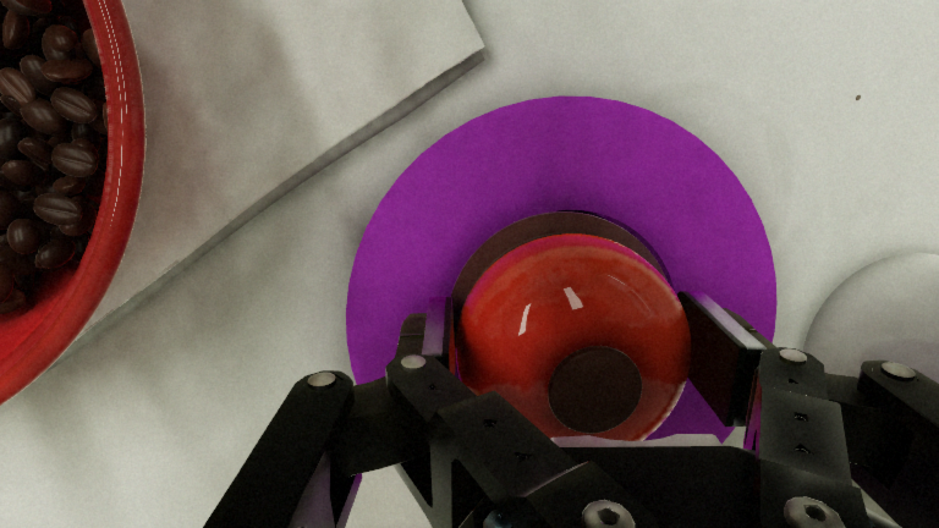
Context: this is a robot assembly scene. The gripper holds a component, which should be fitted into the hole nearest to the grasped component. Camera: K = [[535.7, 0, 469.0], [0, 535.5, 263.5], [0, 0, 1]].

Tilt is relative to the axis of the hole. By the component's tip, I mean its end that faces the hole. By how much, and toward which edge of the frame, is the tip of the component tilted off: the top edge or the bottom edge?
6° toward the top edge

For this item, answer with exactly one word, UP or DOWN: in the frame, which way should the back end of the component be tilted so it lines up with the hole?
UP

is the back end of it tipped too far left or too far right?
left

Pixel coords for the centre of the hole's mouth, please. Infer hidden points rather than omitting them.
[568, 322]

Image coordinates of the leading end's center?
[557, 323]

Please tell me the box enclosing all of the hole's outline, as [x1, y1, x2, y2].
[459, 210, 676, 428]

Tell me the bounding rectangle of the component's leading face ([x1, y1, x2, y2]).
[447, 211, 667, 423]

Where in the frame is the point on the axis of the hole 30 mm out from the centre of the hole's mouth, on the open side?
[597, 351]

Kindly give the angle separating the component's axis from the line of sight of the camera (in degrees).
24

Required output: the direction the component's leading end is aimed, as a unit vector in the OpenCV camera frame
[-0.04, -0.26, 0.97]

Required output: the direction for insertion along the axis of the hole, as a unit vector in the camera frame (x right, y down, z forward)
[-0.08, -0.15, 0.99]

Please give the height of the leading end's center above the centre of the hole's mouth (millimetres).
4.1

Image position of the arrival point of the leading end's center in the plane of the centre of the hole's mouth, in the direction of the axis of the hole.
[554, 319]

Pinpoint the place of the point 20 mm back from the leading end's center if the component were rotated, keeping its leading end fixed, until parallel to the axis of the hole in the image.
[574, 341]

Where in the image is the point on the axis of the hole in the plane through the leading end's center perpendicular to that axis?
[572, 326]
